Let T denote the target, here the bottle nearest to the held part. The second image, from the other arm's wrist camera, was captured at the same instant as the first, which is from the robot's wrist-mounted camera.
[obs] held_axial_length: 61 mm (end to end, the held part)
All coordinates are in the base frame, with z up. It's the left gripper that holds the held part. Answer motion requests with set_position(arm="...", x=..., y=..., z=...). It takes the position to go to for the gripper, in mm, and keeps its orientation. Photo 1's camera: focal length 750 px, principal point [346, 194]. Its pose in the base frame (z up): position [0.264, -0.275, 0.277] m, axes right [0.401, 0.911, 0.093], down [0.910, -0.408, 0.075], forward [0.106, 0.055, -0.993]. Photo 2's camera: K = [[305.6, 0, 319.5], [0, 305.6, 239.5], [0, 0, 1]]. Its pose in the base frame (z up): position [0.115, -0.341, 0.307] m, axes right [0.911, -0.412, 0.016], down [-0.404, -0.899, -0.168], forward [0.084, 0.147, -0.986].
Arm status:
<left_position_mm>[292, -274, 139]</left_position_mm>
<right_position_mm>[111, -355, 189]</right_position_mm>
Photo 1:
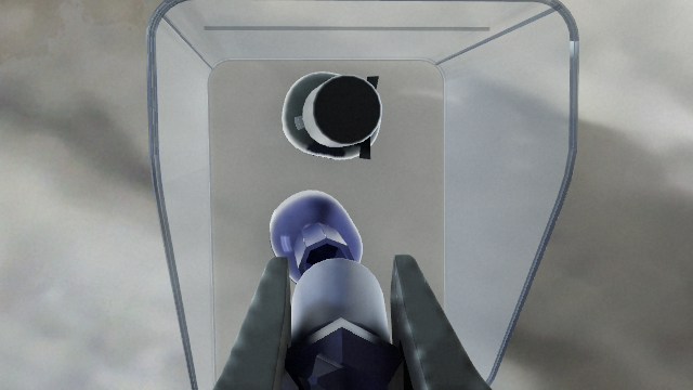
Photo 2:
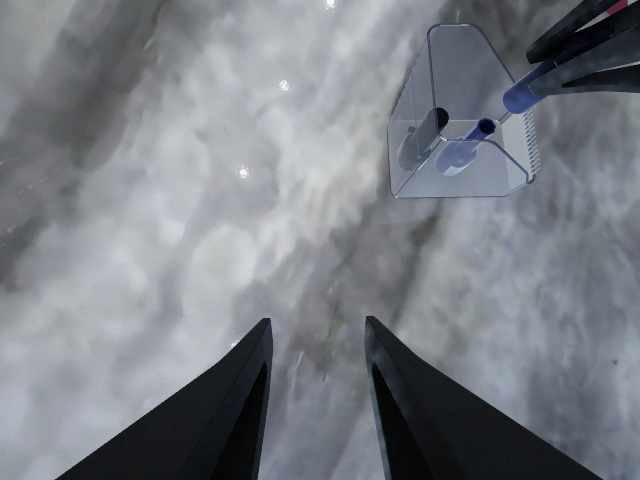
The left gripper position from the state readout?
[292, -274, 139]
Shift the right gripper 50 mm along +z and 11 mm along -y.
set_position(arm="right", x=111, y=-366, z=239)
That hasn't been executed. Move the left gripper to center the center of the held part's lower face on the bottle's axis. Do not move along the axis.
set_position(arm="left", x=290, y=-273, z=139)
